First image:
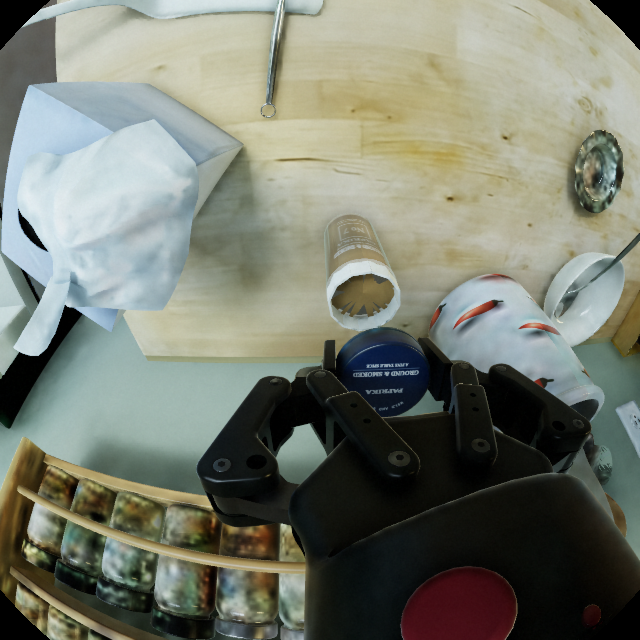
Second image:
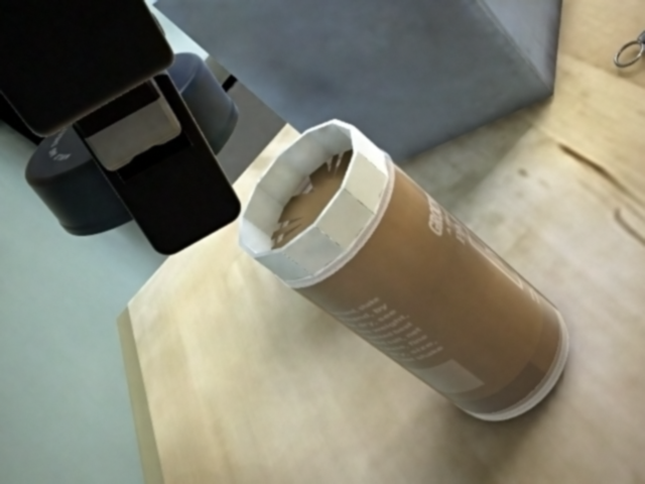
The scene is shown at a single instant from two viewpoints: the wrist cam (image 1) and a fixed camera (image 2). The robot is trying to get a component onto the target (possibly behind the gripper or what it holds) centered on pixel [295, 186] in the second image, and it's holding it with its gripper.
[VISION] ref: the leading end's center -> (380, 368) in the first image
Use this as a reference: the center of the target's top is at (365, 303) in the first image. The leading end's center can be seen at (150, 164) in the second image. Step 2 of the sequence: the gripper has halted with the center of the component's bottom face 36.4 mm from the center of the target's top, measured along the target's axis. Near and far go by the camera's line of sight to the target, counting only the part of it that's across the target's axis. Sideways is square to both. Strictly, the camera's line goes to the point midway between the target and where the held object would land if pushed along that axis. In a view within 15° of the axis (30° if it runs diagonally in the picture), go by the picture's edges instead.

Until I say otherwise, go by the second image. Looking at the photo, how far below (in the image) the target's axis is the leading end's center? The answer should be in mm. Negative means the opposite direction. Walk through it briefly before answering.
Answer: Leading end at (150, 164), target at (295, 186)
Gap along the axis ≈ 36.4 mm
Pushed straight on, it lands at (255, 243)
Its miss has a component of 68.9 px down in the image
Scale that way ≈ 3.69 px/mm
Offset = 68.9 / 3.69 = 18.7 mm
Final answer: 18.7
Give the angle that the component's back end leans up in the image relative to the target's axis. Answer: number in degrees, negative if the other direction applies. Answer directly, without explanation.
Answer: 16
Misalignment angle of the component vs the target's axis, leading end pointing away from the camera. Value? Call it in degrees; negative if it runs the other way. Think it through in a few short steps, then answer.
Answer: If it were straight, the component would be seen about 72° from end-on
It's seen about 71° from end-on
Its back end leans 72 - 71 = 1° closer to the camera, so its leading end points farther from the camera
Final answer: 1
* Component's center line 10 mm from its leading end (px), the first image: (383, 378)
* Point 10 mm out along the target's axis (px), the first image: (367, 313)
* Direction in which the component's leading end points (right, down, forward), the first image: [0.01, -0.41, 0.91]
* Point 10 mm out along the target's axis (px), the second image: (268, 165)
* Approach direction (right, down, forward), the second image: [0.68, 0.53, 0.50]
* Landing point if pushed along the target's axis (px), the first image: (370, 325)
